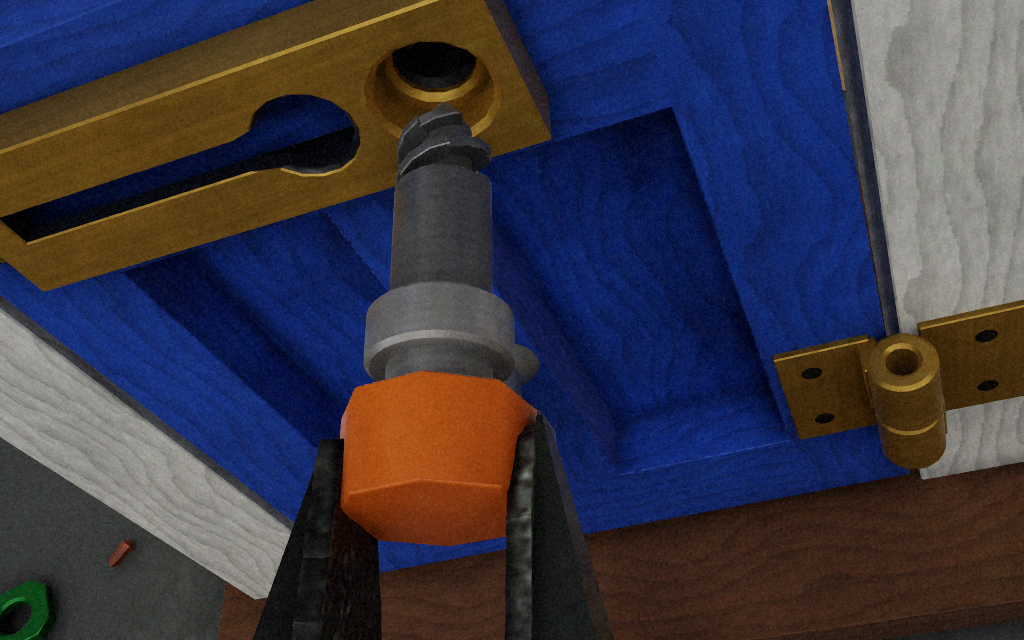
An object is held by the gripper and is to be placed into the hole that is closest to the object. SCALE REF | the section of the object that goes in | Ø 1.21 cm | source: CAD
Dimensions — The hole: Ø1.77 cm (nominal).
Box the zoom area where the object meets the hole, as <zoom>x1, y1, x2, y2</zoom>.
<zoom>260, 40, 800, 580</zoom>
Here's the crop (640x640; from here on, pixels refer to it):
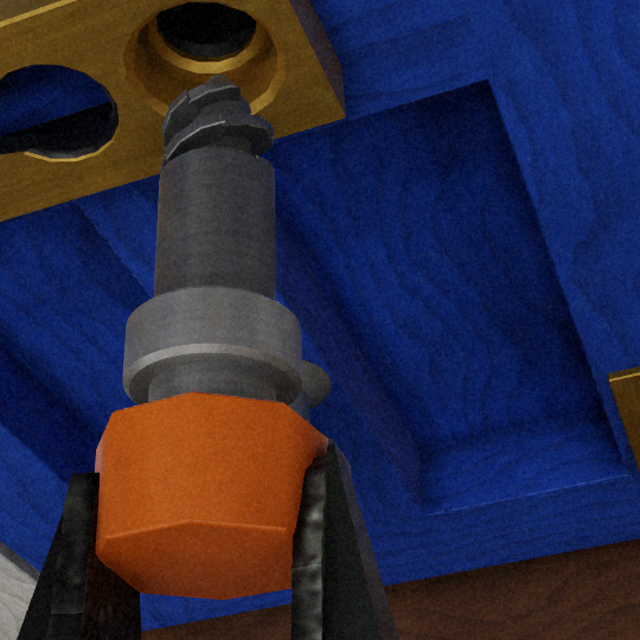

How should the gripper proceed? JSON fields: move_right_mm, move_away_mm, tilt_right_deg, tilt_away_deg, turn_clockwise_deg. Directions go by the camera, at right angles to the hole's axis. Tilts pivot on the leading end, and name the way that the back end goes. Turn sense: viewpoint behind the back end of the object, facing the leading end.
{"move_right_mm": -1.7, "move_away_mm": 9.5, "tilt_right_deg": 0, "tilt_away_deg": -8, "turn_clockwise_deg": 0}
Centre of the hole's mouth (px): [205, 64]
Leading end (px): [219, 79]
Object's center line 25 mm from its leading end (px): [215, 273]
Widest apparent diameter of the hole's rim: 147 px
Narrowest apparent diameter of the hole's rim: 112 px
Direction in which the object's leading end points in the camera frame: [-0.01, -0.87, 0.48]
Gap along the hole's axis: 13.2 mm
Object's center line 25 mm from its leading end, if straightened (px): [215, 252]
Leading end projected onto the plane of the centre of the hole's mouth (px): [221, 1]
